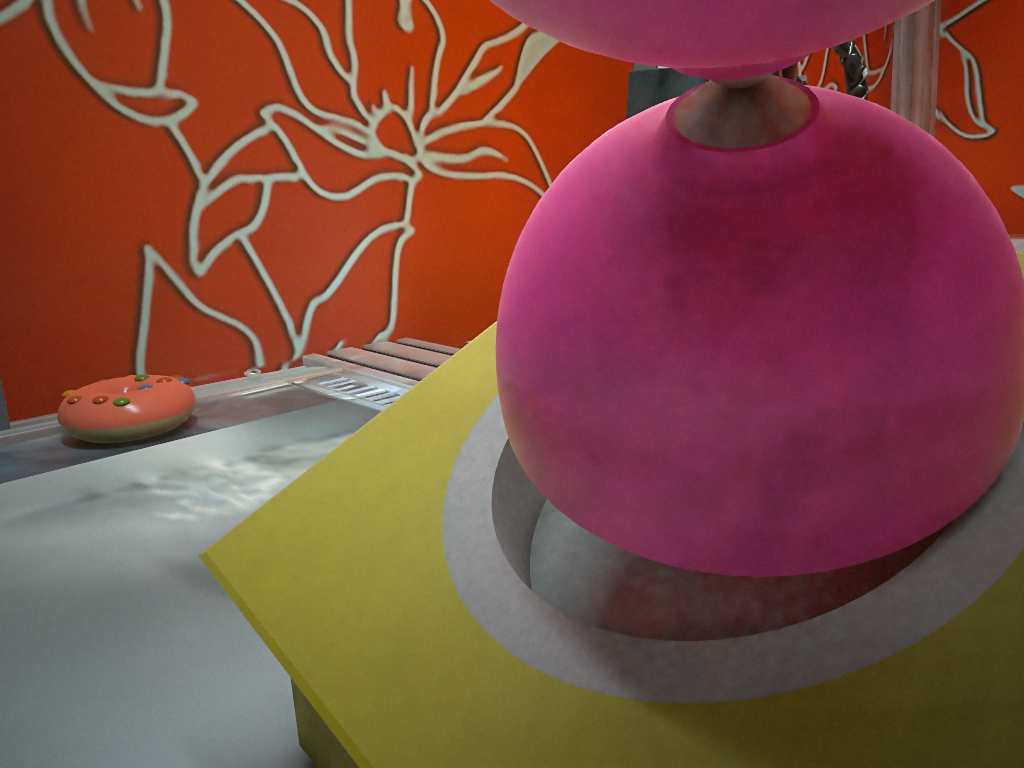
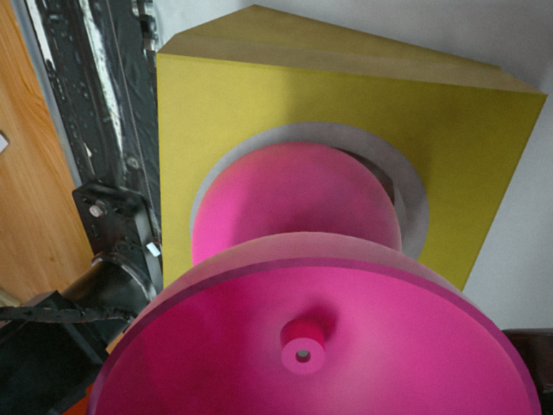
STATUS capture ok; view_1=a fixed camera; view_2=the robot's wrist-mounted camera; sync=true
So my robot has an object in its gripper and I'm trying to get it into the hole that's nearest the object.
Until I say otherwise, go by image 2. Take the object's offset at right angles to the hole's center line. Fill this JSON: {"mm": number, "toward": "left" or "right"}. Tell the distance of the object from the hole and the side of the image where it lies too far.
{"mm": 6.5, "toward": "left"}

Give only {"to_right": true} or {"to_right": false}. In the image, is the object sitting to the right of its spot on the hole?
{"to_right": false}

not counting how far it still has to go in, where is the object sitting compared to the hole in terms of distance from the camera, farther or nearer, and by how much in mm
nearer, 5.4 mm

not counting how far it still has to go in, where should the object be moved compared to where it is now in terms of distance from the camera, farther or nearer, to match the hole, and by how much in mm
farther, 5.4 mm

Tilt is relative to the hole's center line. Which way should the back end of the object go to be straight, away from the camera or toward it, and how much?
Away from the camera, 13 degrees.

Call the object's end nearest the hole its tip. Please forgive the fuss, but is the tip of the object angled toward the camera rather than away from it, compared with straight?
No

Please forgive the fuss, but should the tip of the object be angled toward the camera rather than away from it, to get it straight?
Yes
